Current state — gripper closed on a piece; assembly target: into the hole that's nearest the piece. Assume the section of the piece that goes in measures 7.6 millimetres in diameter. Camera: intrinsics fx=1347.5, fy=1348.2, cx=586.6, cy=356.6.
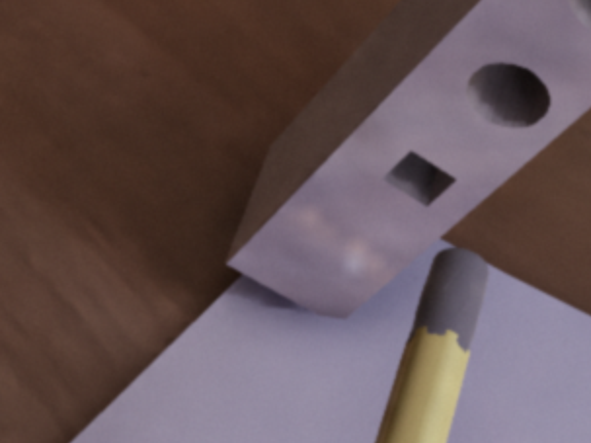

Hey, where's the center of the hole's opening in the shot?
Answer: [508, 96]
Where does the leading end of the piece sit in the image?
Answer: [461, 266]
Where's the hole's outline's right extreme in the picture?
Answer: [549, 107]
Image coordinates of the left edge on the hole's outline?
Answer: [466, 85]
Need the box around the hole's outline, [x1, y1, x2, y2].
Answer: [466, 63, 550, 127]
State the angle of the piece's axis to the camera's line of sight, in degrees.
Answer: 45
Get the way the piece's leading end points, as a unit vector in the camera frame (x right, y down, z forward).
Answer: [0.13, -0.72, 0.68]
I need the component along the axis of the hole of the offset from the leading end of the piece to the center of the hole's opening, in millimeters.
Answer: 35
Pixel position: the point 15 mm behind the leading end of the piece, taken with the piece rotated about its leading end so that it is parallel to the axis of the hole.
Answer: [438, 360]
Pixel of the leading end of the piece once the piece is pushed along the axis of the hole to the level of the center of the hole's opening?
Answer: [507, 81]
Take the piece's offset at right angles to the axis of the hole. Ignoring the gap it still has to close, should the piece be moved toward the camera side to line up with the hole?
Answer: No
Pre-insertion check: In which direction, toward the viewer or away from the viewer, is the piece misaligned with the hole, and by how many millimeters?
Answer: Toward the viewer, 3 mm
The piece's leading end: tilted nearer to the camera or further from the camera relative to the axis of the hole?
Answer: Further
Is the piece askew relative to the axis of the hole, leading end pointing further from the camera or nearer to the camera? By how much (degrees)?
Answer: 5 degrees further
